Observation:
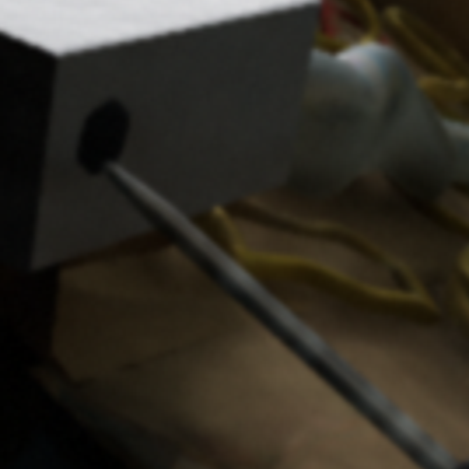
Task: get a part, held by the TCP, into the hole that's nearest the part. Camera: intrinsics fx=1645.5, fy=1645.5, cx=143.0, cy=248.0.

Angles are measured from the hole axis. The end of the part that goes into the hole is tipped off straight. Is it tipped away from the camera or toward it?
toward
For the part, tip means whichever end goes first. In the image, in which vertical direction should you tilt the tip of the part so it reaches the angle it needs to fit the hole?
Down
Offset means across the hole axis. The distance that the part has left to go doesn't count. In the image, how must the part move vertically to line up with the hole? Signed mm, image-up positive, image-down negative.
+1.7 mm
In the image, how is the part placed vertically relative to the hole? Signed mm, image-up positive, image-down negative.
-1.7 mm
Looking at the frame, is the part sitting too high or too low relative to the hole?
Too low
